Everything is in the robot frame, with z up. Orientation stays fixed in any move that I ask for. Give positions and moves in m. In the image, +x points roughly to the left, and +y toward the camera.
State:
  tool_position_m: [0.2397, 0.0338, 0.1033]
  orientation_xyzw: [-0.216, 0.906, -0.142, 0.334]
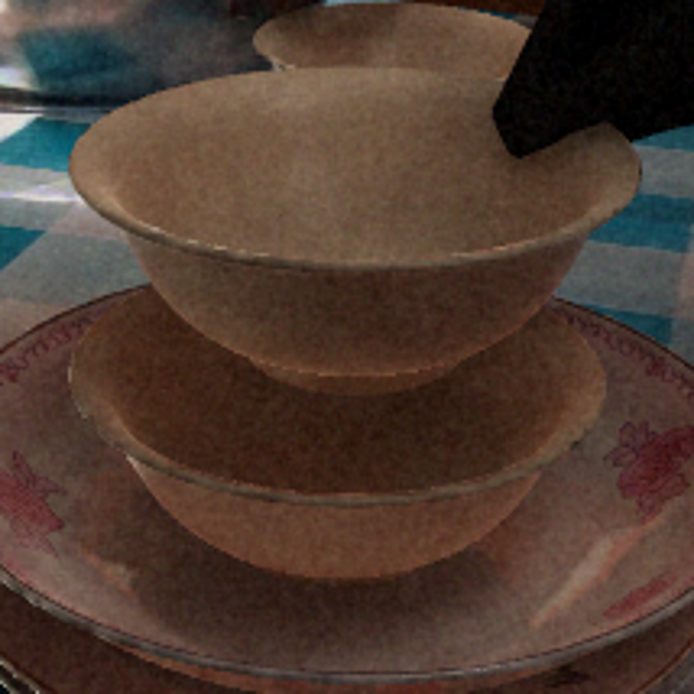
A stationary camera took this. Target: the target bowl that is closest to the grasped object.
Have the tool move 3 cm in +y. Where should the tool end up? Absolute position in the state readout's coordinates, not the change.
[0.2397, 0.0638, 0.1033]
